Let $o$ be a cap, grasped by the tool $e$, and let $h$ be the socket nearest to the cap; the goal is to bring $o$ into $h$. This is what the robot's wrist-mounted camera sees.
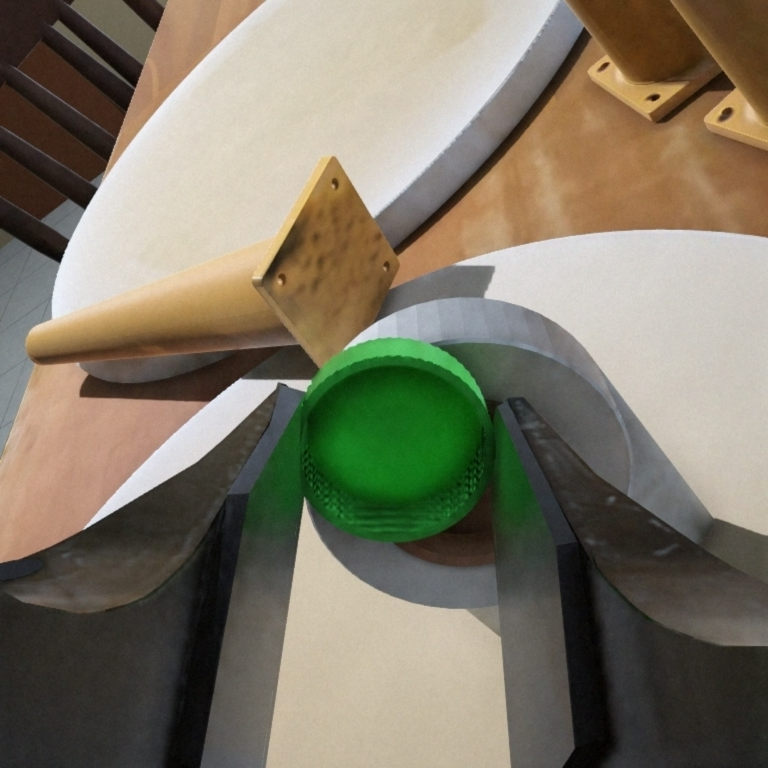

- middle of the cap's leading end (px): (392, 423)
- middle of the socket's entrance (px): (467, 487)
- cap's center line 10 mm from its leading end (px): (393, 448)
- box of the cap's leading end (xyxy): [299, 334, 486, 506]
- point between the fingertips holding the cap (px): (397, 387)
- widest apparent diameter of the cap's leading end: 187 px
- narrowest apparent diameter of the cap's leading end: 171 px
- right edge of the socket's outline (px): (557, 480)
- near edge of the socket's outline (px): (462, 410)
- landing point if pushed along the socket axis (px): (392, 407)
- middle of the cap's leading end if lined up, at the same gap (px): (470, 504)
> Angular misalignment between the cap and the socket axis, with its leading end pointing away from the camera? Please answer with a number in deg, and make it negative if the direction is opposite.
8.0
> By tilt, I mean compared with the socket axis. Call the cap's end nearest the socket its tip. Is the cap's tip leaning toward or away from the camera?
It's leaning away from the camera.
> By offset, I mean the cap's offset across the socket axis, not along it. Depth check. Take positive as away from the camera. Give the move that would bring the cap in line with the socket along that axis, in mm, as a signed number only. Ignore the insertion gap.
+18.6
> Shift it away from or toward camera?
Away
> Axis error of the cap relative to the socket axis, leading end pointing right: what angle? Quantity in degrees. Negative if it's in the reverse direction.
-0.6
